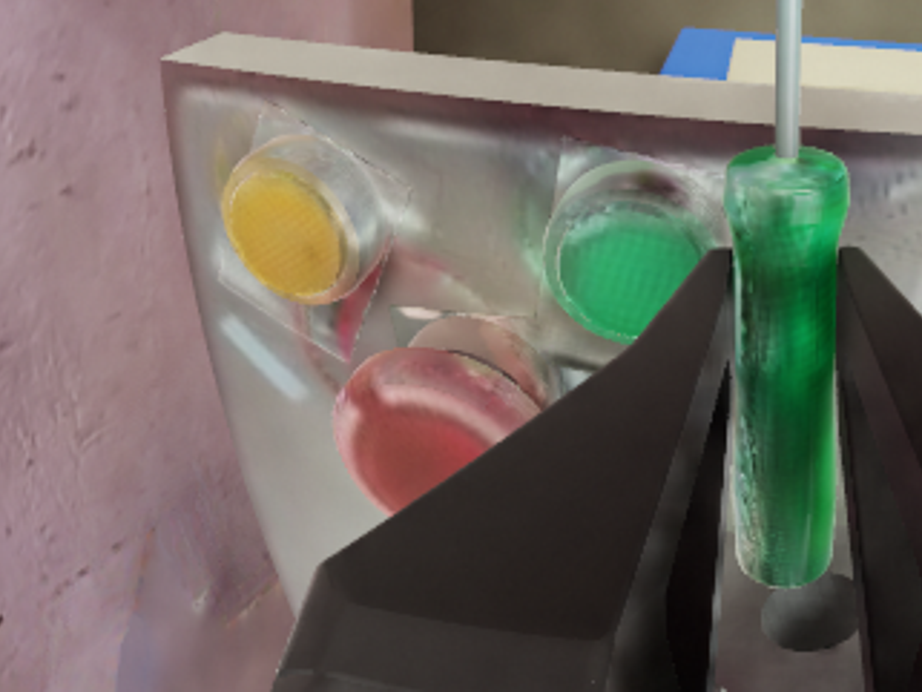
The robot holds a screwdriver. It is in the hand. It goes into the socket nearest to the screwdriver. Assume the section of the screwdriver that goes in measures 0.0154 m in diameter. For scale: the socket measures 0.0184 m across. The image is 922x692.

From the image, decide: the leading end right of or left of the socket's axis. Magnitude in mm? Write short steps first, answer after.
Leading end at (784,569), socket at (814,610)
Gap along the axis ≈ 12.1 mm
Pushed straight in, it lands at (800,612)
Its miss has a component of 13.5 px left
Scale that way ≈ 5.89 px/mm
Offset = 13.5 / 5.89 = 2.3 mm
So: 2.3 mm left

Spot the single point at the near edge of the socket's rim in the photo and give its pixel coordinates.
(828,648)

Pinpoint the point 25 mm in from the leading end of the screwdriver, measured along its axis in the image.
(785,460)

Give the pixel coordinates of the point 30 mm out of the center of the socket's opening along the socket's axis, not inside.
(773,494)

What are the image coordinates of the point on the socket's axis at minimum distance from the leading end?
(798,568)
